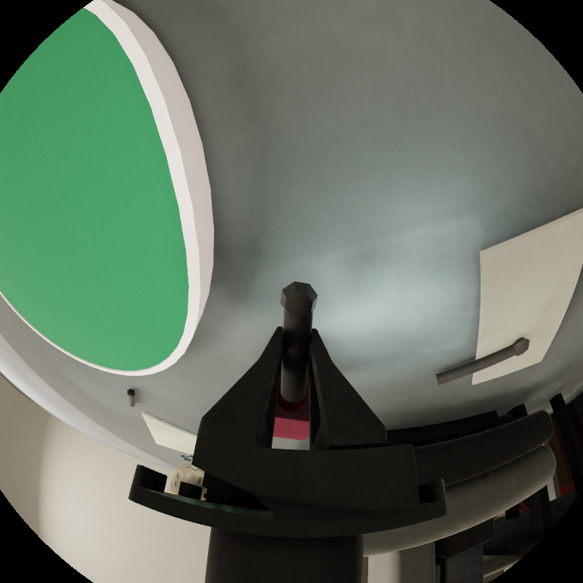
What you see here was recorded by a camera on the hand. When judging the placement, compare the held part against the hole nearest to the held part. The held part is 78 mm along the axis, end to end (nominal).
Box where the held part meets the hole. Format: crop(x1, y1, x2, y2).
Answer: crop(220, 320, 360, 460)
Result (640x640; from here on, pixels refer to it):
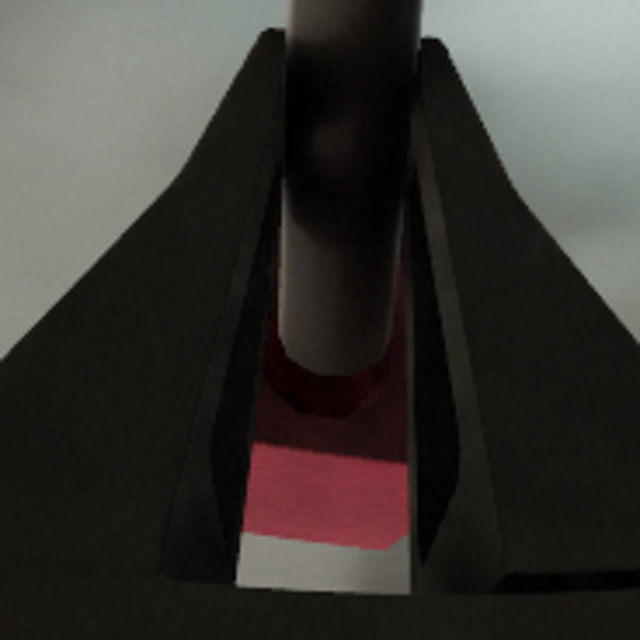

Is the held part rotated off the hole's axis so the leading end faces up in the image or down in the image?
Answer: down

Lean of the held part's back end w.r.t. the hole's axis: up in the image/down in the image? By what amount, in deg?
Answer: 20° up

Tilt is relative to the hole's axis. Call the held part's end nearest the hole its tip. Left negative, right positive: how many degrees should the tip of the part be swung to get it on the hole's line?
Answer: -12°

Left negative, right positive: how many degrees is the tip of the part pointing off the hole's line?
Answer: 12°
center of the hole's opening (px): (324, 357)
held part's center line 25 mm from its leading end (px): (344, 205)
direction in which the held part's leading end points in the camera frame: [-0.05, 0.93, 0.37]
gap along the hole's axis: 8 mm
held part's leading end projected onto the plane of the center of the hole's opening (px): (319, 358)
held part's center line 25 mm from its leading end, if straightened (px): (390, 258)
